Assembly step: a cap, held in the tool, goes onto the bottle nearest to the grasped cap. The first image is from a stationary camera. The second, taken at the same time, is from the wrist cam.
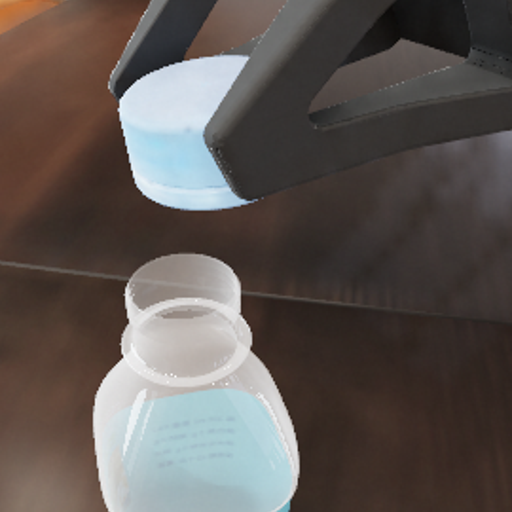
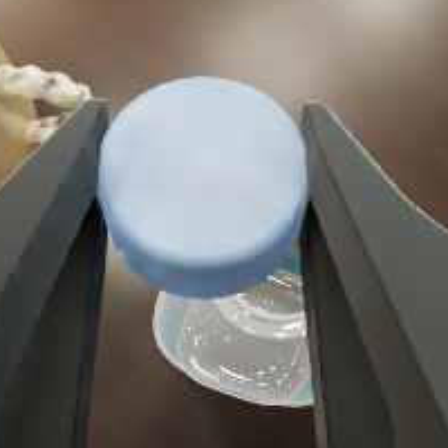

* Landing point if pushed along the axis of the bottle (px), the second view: (207, 255)
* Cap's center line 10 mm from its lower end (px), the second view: (203, 181)
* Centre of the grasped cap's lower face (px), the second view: (204, 207)

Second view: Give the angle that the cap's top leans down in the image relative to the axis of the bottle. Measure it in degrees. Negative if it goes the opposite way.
-7
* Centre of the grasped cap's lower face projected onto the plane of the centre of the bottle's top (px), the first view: (222, 320)
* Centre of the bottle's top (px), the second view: (284, 253)
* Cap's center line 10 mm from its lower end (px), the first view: (209, 114)
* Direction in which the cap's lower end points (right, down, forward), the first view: [0.20, 0.78, 0.59]

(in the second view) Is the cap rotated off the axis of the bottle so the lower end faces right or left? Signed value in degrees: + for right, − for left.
0

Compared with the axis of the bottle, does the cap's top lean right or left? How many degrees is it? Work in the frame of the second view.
0°
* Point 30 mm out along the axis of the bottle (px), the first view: (173, 168)

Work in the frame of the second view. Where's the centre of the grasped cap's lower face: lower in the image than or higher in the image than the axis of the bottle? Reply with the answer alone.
Lower

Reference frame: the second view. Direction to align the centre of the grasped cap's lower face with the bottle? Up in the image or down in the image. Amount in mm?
0.8 mm up
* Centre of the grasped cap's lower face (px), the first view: (217, 164)
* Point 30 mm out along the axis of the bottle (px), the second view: (299, 215)
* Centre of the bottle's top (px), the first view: (182, 286)
